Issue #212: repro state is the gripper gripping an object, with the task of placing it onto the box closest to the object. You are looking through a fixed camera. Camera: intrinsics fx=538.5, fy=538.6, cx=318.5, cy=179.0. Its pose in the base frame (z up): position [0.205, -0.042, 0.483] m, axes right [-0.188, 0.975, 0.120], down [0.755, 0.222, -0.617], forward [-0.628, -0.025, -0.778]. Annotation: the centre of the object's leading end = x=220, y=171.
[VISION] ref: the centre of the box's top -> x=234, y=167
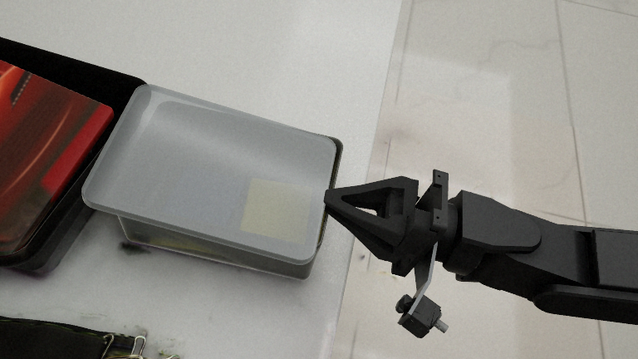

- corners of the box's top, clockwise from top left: x=161, y=98, x=345, y=139, x=320, y=251, x=103, y=200
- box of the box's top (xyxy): [103, 98, 345, 251]
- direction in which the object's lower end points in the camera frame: [-0.24, 0.55, 0.80]
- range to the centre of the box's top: 53.0 cm
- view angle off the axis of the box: 39.3°
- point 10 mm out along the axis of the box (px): x=234, y=161
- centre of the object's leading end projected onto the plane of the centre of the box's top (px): x=220, y=182
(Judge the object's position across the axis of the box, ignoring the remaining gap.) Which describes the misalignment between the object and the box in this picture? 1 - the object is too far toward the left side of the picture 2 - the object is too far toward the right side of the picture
1
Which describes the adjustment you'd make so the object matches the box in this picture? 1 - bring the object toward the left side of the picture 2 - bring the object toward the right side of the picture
2
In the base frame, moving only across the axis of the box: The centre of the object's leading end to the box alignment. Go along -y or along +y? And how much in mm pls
7.2 mm +y
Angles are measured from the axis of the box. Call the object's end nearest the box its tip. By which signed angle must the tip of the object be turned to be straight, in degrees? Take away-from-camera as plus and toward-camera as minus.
-4.6°
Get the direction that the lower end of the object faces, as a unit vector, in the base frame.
[-0.04, -0.13, -0.99]
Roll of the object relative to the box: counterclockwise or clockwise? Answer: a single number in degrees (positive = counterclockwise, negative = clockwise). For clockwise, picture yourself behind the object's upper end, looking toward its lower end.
+1.4
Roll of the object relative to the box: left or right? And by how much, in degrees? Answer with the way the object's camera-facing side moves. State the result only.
1.4° right
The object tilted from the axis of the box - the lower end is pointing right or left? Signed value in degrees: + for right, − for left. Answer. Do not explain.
-6.5
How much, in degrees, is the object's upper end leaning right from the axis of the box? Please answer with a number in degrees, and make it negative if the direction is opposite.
+6.5
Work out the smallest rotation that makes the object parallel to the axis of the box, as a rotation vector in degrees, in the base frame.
[8, -2, 0]
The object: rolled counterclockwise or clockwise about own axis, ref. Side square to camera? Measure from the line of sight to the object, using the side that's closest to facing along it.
clockwise
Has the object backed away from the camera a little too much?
No
